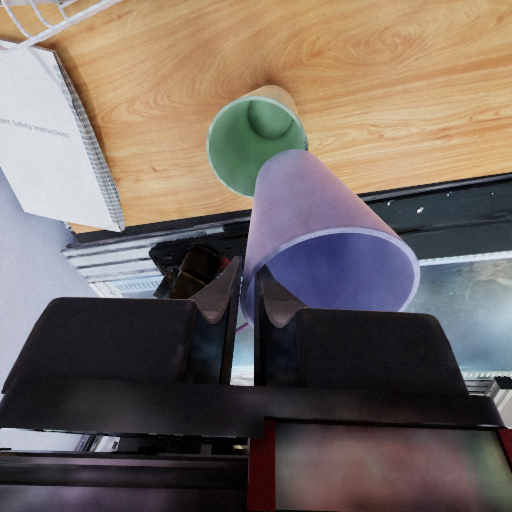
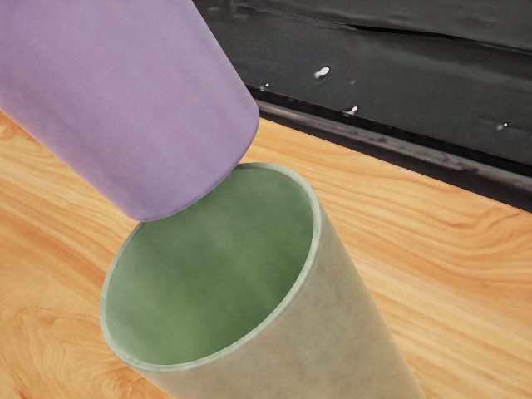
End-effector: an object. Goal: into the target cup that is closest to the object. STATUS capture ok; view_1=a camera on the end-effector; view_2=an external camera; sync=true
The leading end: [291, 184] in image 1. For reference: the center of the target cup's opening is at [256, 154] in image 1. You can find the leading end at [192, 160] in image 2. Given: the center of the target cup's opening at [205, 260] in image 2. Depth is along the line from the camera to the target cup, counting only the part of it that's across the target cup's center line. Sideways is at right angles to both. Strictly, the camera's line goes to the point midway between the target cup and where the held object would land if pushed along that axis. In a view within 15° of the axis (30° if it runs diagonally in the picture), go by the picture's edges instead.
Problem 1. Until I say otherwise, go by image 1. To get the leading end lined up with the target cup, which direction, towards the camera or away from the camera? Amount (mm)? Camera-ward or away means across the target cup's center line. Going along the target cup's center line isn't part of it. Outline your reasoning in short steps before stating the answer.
Image 1: leading end at [291, 184], target cup at [256, 154]
Image 2: leading end at [192, 160], target cup at [205, 260]
Let g be the gap along the axis, d the offset away from image 1's camera, and s the offset to the right in image 1
s ≈ 34.8 mm
In image 1 it looks 11.8 mm out along the axis: 0.38 g + 0.91 d - 0.17 s = 11.8
In image 2 it looks 29.8 mm out along the axis: 0.78 g - 0.11 d + 0.62 s = 29.8
Solving: g = 12.6 mm, d = 14.2 mm
Answer: 14.2 mm towards
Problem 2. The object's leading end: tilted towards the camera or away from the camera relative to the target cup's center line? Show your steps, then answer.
Leading end at [291, 184]
50 mm back along its center line: [300, 215]
If it were straight, that would be at [288, 216]
The difference has a component of 2.8 px towards the camera
At about 1.19 px/mm, that's 2.8 / 1.19 = 2.4 mm
Its tail end leans asin(2.4 / 50) = 3° that way, so its leading end points away from the camera
Answer: away
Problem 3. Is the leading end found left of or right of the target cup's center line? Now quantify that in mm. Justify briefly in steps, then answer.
Leading end at [291, 184], target cup at [256, 154]
Gap along the axis ≈ 12.6 mm
Pushed straight in, it lands at [291, 177]
Its miss has a component of 39.6 px right
Scale that way ≈ 1.14 px/mm
Offset = 39.6 / 1.14 = 34.7 mm
Answer: 34.7 mm right
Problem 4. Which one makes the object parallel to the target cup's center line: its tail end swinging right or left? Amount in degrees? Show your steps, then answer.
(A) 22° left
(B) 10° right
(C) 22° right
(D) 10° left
Leading end at [291, 184]
50 mm back along its center line: [300, 215]
If it were straight, that would be at [288, 216]
The difference has a component of 12.1 px right
At about 1.38 px/mm, that's 12.1 / 1.38 = 8.8 mm
Its tail end leans asin(8.8 / 50) = 10° that way, so its leading end points left
Answer: D
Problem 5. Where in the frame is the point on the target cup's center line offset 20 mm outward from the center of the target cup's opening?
[252, 163]
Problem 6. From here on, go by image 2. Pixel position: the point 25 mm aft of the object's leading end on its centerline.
[149, 111]
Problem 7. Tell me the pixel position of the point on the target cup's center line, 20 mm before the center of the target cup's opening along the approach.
[174, 225]
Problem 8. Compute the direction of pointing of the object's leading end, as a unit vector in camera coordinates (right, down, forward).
[0.57, 0.67, 0.47]
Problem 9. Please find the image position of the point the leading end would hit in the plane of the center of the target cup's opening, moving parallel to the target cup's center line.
[210, 183]
